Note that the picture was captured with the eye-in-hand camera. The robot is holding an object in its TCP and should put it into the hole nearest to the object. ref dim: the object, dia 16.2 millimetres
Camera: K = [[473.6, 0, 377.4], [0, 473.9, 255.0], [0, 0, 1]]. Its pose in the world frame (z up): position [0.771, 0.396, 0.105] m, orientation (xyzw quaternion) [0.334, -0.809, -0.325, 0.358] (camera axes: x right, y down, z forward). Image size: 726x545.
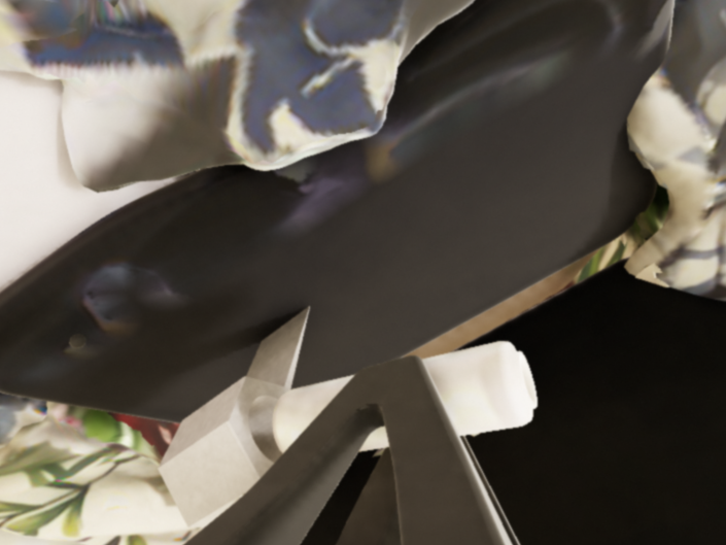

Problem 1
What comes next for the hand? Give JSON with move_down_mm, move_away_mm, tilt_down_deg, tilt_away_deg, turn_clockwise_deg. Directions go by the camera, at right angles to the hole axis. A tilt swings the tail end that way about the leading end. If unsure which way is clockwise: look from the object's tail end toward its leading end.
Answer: {"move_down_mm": -0.9, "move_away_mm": 5.3, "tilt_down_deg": -17, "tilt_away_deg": 4, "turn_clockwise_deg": 0}
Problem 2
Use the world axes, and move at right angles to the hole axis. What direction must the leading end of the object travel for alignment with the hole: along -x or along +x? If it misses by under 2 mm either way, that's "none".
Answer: -x
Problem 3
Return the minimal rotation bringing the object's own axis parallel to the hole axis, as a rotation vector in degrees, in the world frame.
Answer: [17, 0, 3]
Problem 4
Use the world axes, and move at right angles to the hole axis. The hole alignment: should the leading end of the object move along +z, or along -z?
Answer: -z
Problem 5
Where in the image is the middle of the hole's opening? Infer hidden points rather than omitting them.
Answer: [276, 429]
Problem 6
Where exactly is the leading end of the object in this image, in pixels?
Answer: [288, 425]
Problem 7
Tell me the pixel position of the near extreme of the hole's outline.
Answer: [254, 442]
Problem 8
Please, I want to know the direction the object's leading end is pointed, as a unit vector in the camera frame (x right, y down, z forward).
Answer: [-0.87, 0.30, 0.39]
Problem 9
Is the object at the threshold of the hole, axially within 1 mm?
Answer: No
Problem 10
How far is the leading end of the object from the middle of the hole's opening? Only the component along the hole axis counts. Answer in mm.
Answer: 7 mm
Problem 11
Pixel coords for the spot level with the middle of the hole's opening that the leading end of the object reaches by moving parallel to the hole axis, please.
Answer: [266, 439]
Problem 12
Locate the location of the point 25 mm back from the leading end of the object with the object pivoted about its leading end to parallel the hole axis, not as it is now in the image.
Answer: [367, 374]
